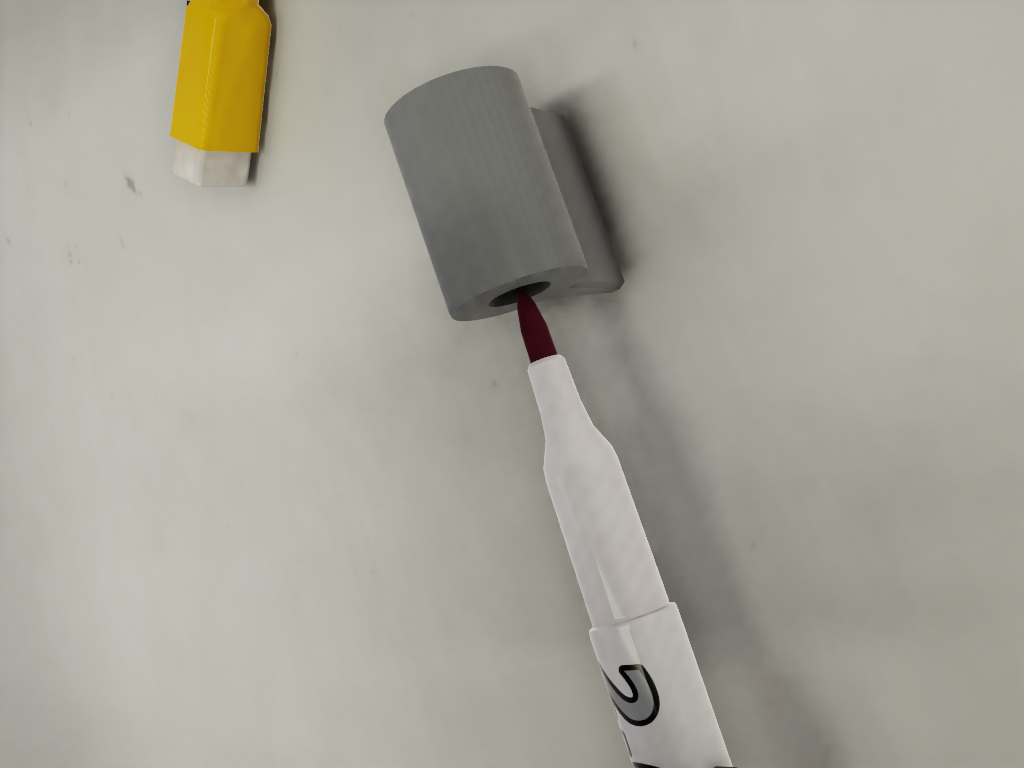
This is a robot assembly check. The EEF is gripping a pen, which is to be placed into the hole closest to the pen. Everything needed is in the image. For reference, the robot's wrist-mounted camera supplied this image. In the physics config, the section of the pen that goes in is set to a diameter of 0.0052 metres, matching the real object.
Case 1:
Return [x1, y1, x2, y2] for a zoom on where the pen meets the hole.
[310, 160, 650, 500]
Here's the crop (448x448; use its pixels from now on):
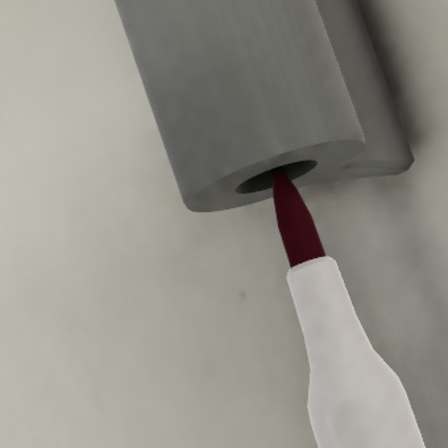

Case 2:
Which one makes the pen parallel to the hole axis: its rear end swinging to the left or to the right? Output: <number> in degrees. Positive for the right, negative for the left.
1

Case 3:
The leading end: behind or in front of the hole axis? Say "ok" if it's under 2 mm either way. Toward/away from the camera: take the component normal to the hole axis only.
in front

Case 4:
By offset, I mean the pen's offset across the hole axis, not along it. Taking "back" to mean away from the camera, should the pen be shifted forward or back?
back

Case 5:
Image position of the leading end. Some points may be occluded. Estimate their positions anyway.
[277, 169]

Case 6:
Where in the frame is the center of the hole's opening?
[276, 177]

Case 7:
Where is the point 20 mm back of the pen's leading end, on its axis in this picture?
[348, 379]

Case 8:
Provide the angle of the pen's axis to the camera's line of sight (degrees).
78 deg

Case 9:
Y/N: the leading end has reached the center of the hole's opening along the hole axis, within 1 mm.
yes

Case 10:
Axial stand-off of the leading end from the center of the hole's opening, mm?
0.5 mm

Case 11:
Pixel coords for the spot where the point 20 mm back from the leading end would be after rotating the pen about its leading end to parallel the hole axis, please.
[351, 379]

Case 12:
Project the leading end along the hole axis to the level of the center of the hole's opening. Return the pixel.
[275, 164]
